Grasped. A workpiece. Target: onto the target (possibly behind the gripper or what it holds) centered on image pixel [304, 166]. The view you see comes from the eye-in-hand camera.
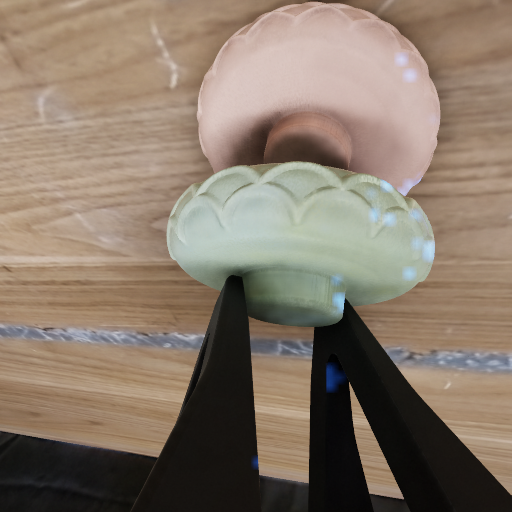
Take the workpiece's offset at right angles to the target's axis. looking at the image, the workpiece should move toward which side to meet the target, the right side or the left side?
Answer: the left side

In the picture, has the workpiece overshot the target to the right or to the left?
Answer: It has overshot to the right.

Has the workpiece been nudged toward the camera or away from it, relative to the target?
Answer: Away from it

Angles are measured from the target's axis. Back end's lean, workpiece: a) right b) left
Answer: a

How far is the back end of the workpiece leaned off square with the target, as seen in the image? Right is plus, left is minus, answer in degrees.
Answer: 7°

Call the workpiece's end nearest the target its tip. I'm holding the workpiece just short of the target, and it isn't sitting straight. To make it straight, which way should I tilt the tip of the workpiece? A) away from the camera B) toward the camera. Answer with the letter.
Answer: A
